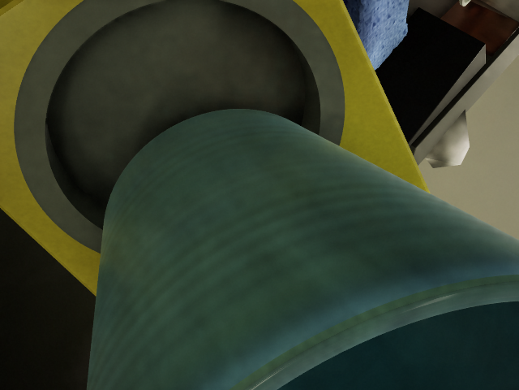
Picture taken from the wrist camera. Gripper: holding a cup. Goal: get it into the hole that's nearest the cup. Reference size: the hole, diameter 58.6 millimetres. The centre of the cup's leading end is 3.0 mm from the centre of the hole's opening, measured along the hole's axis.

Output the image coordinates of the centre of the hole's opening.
[190, 137]
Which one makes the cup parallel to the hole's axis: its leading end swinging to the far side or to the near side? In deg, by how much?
near side, 4°
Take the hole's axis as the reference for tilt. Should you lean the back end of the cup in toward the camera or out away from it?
away
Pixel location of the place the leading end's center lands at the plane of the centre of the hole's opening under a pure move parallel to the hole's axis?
[222, 213]
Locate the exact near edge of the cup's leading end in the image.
[185, 116]
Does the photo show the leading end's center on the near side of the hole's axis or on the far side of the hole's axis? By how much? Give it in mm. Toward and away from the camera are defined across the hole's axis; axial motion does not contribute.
far side, 21.8 mm
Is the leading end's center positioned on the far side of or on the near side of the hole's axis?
far side
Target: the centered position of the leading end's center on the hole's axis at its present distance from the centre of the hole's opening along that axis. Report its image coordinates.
[192, 143]
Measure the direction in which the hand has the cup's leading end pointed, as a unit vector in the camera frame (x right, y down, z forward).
[-0.31, -0.44, 0.84]
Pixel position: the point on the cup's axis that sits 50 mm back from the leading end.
[307, 368]
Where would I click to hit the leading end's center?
[225, 220]
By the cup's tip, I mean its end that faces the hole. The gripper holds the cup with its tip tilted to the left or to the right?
The tip is tilted to the left.
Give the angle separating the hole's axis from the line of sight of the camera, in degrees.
29°
